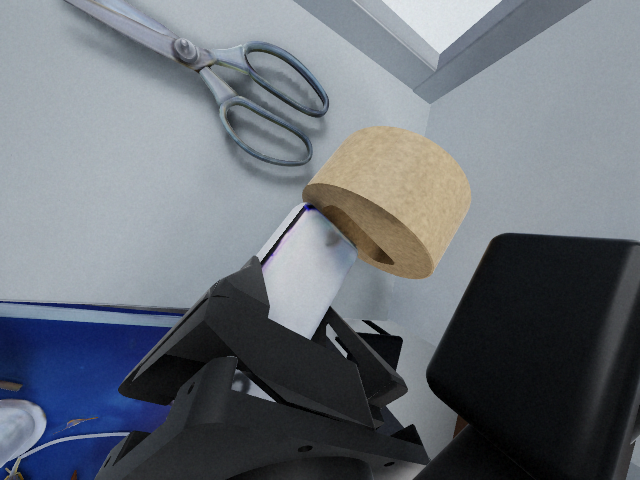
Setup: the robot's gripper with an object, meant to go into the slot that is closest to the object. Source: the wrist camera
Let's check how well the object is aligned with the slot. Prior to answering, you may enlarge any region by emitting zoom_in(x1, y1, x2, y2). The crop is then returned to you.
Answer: zoom_in(230, 120, 430, 320)
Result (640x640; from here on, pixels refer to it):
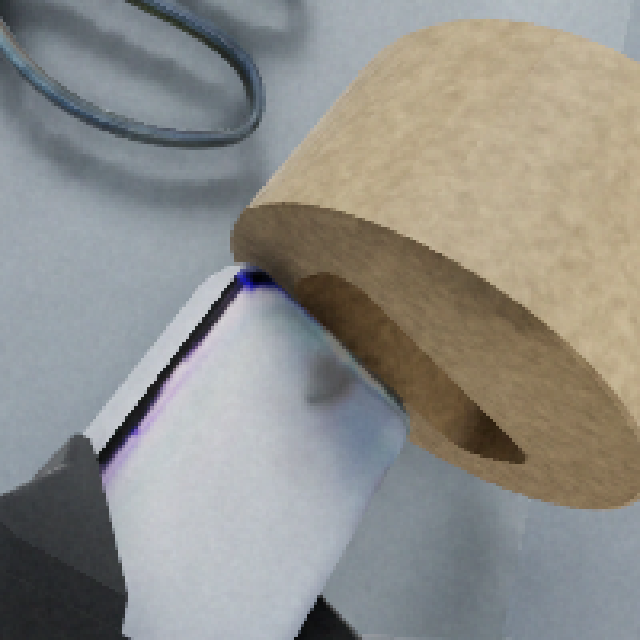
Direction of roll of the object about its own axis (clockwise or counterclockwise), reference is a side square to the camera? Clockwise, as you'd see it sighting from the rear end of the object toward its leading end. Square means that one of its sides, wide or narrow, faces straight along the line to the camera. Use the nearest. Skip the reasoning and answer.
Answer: clockwise
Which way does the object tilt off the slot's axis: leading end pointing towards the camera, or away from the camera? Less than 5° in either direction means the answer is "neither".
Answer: away
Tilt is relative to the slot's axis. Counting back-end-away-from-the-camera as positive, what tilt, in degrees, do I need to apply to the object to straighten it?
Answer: 8 degrees
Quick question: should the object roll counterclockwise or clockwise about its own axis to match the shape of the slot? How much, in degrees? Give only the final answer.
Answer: counterclockwise, 1°
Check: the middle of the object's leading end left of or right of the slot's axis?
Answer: left
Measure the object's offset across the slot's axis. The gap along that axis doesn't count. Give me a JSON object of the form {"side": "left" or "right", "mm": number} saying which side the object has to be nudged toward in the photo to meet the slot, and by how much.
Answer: {"side": "right", "mm": 24.9}
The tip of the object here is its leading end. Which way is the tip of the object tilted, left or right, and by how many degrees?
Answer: Left, 4 degrees
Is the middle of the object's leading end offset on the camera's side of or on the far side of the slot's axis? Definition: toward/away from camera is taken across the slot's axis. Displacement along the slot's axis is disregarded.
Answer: far side
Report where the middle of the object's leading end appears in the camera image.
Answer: [321, 342]
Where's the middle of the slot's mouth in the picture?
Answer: [410, 375]
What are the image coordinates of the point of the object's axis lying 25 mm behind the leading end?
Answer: [275, 411]
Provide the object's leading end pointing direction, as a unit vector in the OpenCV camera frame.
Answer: [0.52, -0.78, 0.35]
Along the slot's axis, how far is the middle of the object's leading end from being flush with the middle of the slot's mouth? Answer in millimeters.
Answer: 2.1 mm
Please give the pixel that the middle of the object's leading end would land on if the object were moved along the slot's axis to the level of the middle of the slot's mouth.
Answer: [325, 336]
